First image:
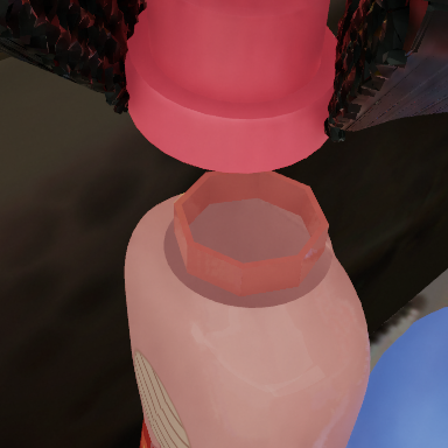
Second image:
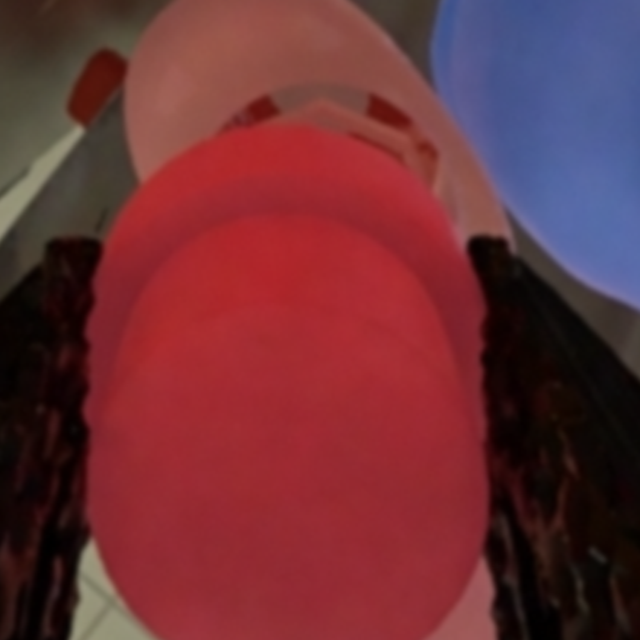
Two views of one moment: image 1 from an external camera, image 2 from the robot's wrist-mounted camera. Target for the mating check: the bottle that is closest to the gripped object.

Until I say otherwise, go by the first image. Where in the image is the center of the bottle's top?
(251, 213)
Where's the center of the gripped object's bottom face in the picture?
(234, 97)
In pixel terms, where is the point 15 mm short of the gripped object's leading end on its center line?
(238, 24)
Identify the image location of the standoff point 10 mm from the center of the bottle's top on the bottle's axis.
(255, 174)
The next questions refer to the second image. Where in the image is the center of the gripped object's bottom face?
(284, 314)
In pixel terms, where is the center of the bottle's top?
(323, 237)
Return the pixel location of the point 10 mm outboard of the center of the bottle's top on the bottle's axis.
(326, 262)
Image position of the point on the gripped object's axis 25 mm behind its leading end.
(286, 485)
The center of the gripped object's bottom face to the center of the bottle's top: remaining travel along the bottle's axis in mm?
26.5 mm
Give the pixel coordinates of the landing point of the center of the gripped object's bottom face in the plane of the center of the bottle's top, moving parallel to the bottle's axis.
(285, 235)
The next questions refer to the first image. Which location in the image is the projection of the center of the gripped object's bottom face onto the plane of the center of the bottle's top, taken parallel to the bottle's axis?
(229, 210)
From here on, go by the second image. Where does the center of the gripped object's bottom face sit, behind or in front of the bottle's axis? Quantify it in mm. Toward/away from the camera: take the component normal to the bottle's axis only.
in front, 0.3 mm
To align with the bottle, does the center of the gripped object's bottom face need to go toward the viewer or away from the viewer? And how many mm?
away, 0.3 mm
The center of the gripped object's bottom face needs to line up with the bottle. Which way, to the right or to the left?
right
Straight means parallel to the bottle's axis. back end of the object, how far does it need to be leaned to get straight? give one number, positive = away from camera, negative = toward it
-7°
